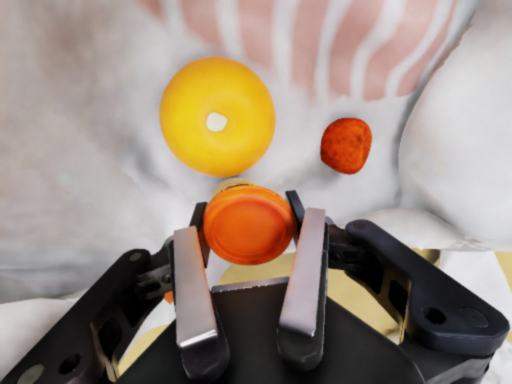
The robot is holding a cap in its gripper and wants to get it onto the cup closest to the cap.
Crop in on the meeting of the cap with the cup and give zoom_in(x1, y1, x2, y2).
zoom_in(170, 120, 310, 260)
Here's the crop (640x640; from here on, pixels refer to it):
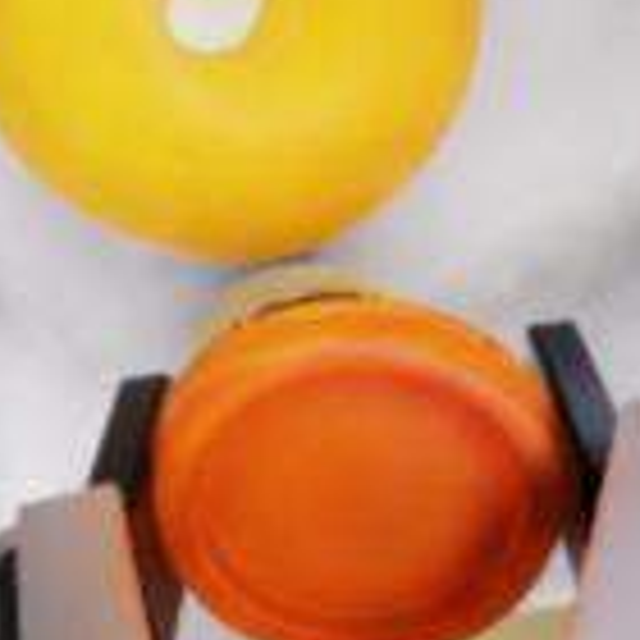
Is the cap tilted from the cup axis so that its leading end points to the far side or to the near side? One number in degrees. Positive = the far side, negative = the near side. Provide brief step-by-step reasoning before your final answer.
Leading end at (360, 477)
10 mm back along its center line: (361, 523)
If it were straight, that would be at (374, 516)
The difference has a component of 2.5 px to the far side
At about 7.18 px/mm, that's 2.5 / 7.18 = 0.3 mm
Its rear end leans asin(0.3 / 10) = 2° that way, so its leading end points to the near side
So: -2
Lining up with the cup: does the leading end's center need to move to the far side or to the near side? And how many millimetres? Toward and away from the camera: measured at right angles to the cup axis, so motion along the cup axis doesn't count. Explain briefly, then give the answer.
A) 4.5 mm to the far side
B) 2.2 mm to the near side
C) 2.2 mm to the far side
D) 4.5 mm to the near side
Leading end at (360, 477), cup at (332, 427)
Gap along the axis ≈ 24.2 mm
Pushed straight on, it lands at (333, 398)
Its miss has a component of 27.2 px to the near side
Scale that way ≈ 6.06 px/mm
Offset = 27.2 / 6.06 = 4.5 mm
So: A
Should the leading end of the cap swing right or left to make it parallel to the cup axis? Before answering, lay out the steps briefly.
Leading end at (360, 477)
10 mm back along its center line: (361, 523)
If it were straight, that would be at (374, 516)
The difference has a component of 14.8 px left
At about 8.4 px/mm, that's 14.8 / 8.4 = 1.8 mm
Its rear end leans asin(1.8 / 10) = 10° that way, so its leading end points right
So: Left
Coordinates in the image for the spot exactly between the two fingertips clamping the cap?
(356, 401)
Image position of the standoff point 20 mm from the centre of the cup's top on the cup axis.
(354, 493)
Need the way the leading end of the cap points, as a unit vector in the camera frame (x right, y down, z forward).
[-0.03, -0.44, 0.90]
